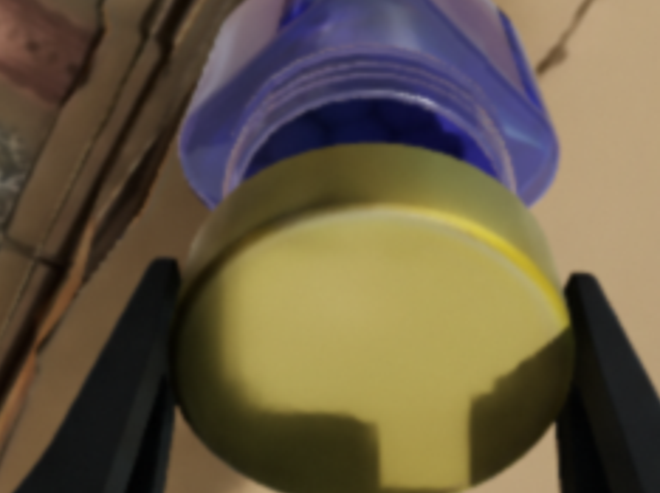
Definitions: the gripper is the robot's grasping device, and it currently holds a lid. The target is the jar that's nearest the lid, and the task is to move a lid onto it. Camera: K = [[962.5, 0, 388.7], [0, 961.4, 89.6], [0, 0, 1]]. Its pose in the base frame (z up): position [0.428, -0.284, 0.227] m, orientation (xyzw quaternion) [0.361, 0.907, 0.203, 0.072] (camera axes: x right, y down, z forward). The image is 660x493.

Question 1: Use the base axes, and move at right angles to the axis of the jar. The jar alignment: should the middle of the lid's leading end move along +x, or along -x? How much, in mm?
2 mm +x
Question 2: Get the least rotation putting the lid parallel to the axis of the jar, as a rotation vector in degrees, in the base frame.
[3, -2, 0]
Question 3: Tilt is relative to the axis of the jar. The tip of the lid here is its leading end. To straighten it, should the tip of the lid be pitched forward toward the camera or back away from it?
The tip should be pitched back away from the camera.
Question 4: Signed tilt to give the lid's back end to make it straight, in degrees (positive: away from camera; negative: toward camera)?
-3.6°
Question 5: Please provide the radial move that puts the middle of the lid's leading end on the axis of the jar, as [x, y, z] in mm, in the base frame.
[1.7, 1.3, 0.0]
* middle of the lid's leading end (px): (371, 300)
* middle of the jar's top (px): (369, 220)
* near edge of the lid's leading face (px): (372, 141)
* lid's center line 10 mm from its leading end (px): (371, 346)
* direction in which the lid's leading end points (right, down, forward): [-0.02, -0.48, 0.88]
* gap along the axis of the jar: 26 mm
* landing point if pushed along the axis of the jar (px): (371, 210)
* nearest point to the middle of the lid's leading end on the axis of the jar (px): (369, 311)
